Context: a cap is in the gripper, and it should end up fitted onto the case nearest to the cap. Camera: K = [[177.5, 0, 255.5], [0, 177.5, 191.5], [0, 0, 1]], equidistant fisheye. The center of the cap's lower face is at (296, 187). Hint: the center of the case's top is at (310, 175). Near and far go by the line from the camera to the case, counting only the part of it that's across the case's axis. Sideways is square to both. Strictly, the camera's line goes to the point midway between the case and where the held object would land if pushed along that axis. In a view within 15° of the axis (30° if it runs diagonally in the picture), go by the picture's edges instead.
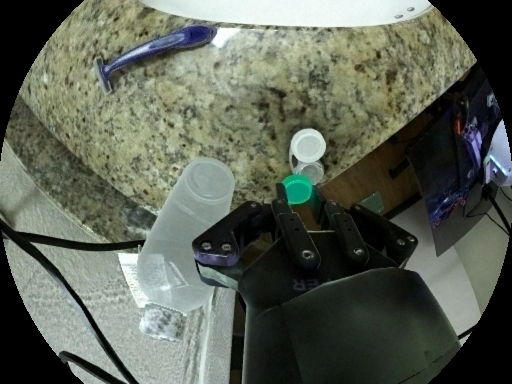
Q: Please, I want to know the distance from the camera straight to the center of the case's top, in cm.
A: 17.9 cm
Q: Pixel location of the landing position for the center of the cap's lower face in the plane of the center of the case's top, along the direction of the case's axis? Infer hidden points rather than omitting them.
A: (294, 181)
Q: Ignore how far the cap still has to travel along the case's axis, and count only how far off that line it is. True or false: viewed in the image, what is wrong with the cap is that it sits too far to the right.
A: False
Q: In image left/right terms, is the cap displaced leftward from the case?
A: Yes
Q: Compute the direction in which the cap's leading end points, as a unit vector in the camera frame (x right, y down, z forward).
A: [0.04, -0.66, 0.75]
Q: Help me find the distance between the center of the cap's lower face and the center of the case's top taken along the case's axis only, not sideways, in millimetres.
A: 9.2
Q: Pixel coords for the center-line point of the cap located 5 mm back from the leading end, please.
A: (296, 190)
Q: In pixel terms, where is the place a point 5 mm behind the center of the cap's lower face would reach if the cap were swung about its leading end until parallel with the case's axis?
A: (296, 190)
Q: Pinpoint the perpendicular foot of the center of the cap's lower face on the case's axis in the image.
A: (312, 181)
